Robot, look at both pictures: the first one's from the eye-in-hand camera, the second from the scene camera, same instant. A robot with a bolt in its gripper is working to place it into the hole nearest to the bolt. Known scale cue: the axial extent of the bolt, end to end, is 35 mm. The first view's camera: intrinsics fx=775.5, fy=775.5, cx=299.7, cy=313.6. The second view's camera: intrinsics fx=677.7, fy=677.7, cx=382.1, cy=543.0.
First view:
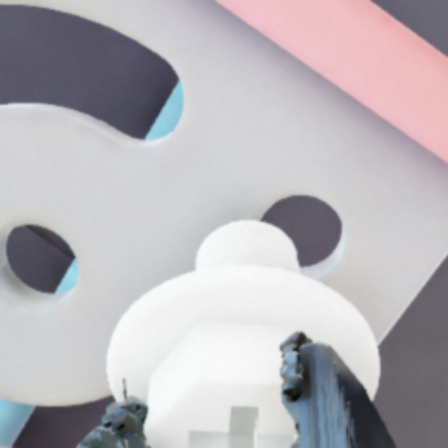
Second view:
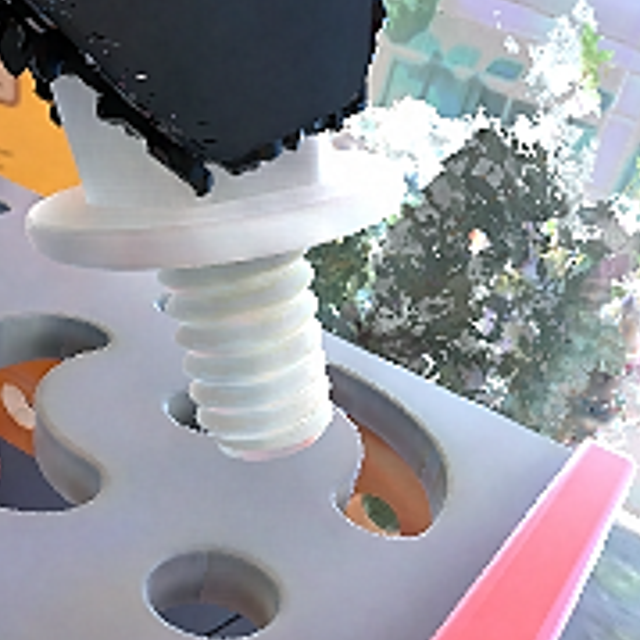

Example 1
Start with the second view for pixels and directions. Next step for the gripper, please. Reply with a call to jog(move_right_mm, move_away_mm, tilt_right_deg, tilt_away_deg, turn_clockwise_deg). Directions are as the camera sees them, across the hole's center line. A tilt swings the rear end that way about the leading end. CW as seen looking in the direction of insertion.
jog(-2.5, -7.7, 22, 3, 0)
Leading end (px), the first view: [249, 252]
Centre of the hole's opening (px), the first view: [300, 240]
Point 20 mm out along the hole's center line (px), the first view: [300, 274]
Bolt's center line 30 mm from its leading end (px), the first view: [245, 405]
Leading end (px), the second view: [274, 433]
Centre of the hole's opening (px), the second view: [215, 590]
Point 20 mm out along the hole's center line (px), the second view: [247, 443]
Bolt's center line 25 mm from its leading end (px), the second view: [224, 193]
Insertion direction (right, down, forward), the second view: [-0.29, 0.80, 0.53]
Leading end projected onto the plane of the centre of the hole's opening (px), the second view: [244, 557]
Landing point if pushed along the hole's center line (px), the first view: [256, 223]
